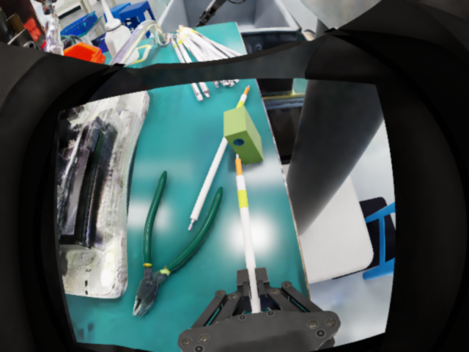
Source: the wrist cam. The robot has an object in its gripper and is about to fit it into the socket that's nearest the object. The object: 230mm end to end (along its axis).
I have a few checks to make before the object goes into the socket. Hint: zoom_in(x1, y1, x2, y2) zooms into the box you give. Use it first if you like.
zoom_in(190, 90, 290, 190)
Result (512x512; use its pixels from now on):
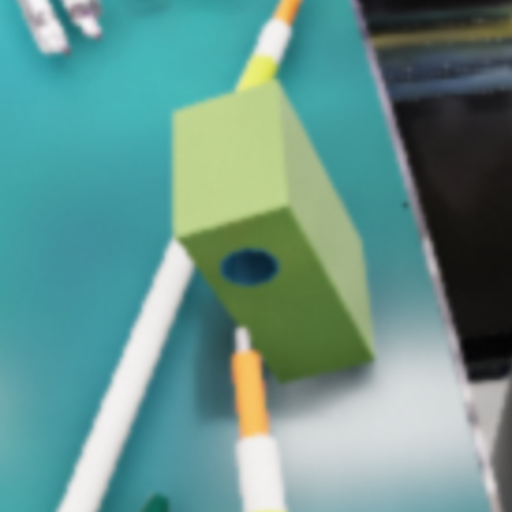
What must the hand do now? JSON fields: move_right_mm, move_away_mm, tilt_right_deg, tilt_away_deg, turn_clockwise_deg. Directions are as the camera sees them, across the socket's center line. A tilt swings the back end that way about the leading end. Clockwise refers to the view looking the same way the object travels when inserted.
{"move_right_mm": 2.1, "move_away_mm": -5.1, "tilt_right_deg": -4, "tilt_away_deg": 0, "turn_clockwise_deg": 0}
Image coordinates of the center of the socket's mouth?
(249, 267)
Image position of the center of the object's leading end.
(241, 330)
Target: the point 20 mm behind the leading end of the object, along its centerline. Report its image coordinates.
(253, 419)
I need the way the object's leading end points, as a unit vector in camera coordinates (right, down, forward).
[-0.10, -0.87, 0.48]
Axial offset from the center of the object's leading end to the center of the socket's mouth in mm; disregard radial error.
11.4 mm
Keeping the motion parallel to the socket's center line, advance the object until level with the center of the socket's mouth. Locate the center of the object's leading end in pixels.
(239, 283)
